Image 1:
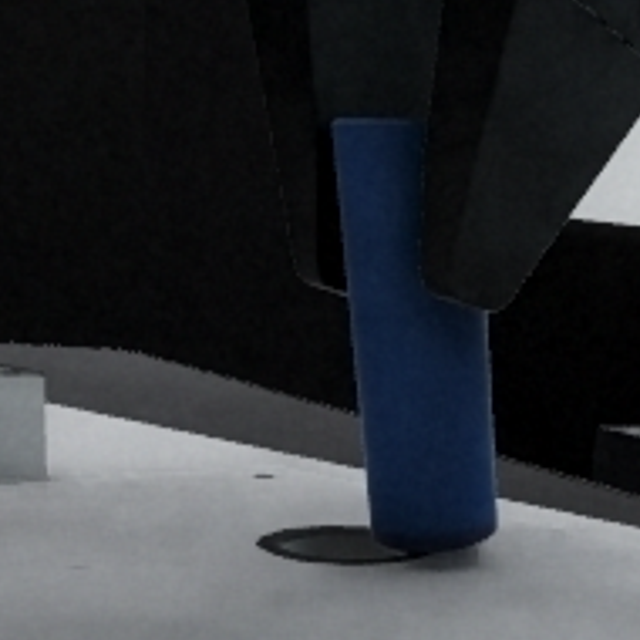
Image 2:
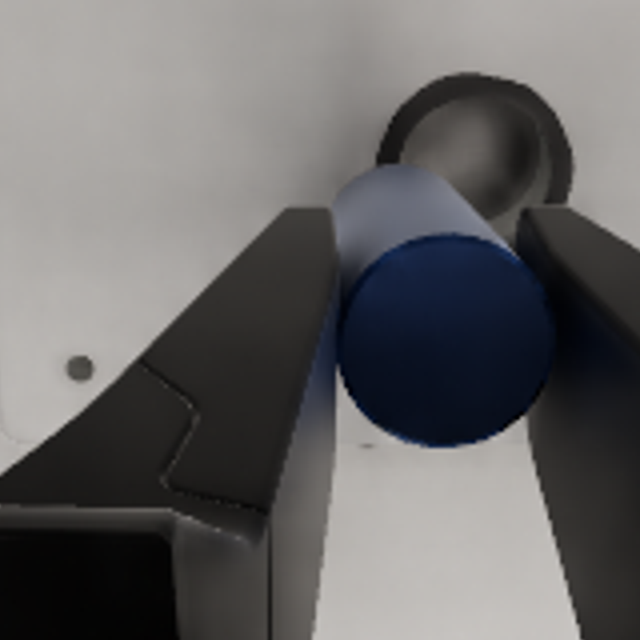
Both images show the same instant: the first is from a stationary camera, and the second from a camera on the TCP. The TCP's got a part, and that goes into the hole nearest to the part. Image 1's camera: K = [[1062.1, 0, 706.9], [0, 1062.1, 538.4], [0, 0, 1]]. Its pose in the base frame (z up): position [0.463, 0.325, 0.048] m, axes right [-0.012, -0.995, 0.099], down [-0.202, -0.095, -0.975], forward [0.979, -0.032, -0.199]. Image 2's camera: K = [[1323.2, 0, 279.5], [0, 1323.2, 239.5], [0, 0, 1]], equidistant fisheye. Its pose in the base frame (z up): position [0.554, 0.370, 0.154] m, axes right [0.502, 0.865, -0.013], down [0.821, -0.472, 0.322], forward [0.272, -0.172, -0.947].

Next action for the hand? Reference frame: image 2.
Swing the part's rear end 3° left and 9° away from the camera, pivoting on its leading end. Move the part 10 mm right and 3 mm toward the camera. Then guide it straight in.
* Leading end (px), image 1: (435, 532)
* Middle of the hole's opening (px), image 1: (349, 543)
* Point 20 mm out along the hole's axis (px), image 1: (354, 388)
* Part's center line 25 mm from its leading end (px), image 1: (420, 340)
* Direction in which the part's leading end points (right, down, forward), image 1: [-0.02, 0.94, 0.35]
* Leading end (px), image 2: (397, 236)
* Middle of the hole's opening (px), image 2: (475, 173)
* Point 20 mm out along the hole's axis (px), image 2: (502, 230)
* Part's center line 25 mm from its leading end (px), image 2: (417, 278)
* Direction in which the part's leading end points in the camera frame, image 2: [0.01, -0.15, 0.99]
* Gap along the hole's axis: 2 mm
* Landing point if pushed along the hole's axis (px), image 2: (395, 229)
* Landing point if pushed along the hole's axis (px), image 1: (435, 548)
